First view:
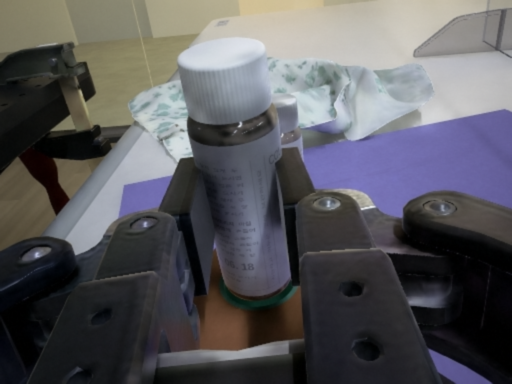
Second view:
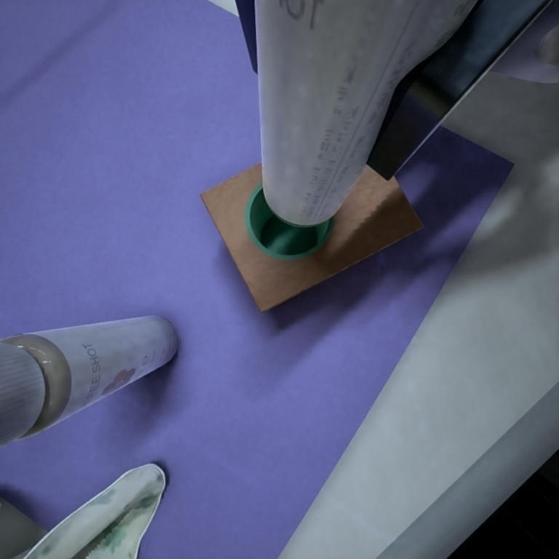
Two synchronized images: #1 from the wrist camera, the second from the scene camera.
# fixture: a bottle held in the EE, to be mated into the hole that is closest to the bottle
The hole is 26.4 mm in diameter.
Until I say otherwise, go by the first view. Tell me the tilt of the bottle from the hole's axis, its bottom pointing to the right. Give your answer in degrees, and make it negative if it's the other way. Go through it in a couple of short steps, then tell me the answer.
Bottom at (258, 275)
50 mm back along its center line: (237, 152)
If it were straight, that would be at (239, 143)
The difference has a component of 2.6 px to the left
At about 3.59 px/mm, that's 2.6 / 3.59 = 0.7 mm
Its top leans asin(0.7 / 50) = 1° that way, so its bottom points to the right
Final answer: 1
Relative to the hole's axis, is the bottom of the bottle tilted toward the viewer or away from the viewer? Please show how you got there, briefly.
If it were straight, the bottle would be seen about 48° from end-on
It's seen about 42° from end-on
Its top leans 48 - 42 = 6° toward the viewer, so its bottom points away from the viewer
Final answer: away
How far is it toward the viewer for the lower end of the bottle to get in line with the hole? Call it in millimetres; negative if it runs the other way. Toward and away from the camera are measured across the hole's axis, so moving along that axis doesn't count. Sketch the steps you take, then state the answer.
The first view: bottom at (258, 275), hole at (259, 279)
The second view: bottom at (302, 191), hole at (289, 215)
Let g be the gap along the axis, d the offset away from the first view's camera, and s the offset to the right in the first view
s ≈ -0.1 mm
In the first view it looks 1.4 mm out along the axis: 0.74 g + 0.68 d = 1.4
In the second view it looks 7.1 mm out along the axis: 0.31 g - 0.75 d + 0.58 s = 7.1
Solving: g = 7.7 mm, d = -6.4 mm
Final answer: -6.4
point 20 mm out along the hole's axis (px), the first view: (253, 236)
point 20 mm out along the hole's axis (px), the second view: (289, 190)
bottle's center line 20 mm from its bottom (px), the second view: (315, 147)
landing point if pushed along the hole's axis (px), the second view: (301, 201)
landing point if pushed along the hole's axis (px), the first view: (260, 291)
